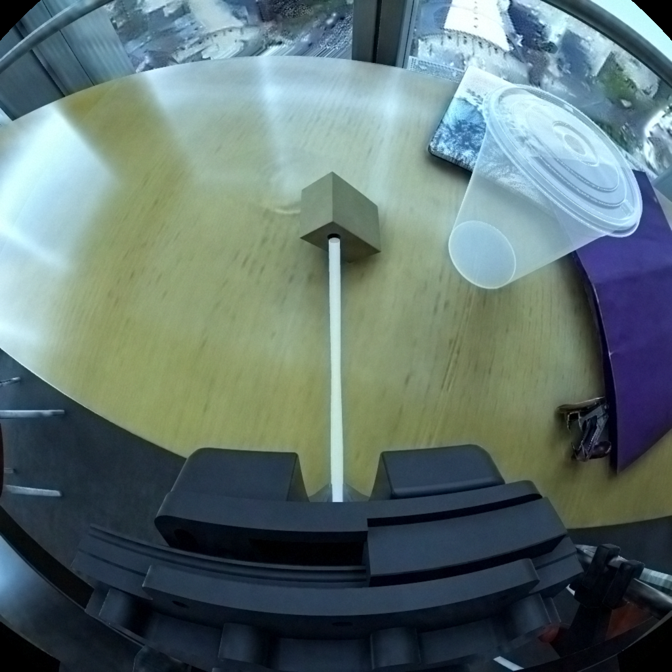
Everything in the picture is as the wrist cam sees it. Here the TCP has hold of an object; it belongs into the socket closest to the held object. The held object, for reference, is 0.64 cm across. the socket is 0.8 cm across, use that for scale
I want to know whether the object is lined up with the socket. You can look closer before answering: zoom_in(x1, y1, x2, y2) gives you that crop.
zoom_in(280, 210, 380, 310)
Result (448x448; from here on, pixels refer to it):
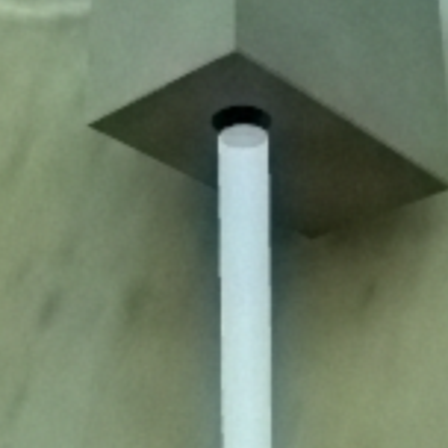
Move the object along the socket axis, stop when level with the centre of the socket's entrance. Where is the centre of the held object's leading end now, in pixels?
x=243, y=133
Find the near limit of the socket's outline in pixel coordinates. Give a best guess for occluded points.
x=241, y=105
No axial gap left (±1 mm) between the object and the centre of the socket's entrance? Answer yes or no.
Yes
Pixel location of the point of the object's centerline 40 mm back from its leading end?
x=246, y=416
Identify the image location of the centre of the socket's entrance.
x=241, y=121
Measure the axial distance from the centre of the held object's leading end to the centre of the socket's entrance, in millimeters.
0.5 mm
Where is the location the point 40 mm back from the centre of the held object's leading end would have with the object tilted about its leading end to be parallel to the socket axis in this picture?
x=245, y=416
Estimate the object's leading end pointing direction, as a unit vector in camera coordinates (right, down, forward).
[-0.01, -0.98, 0.22]
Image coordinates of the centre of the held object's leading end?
x=243, y=136
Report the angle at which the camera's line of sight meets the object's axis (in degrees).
59.5°
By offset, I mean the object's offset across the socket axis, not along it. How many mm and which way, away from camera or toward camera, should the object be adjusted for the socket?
3.2 mm toward the camera.
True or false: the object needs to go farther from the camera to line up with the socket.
False
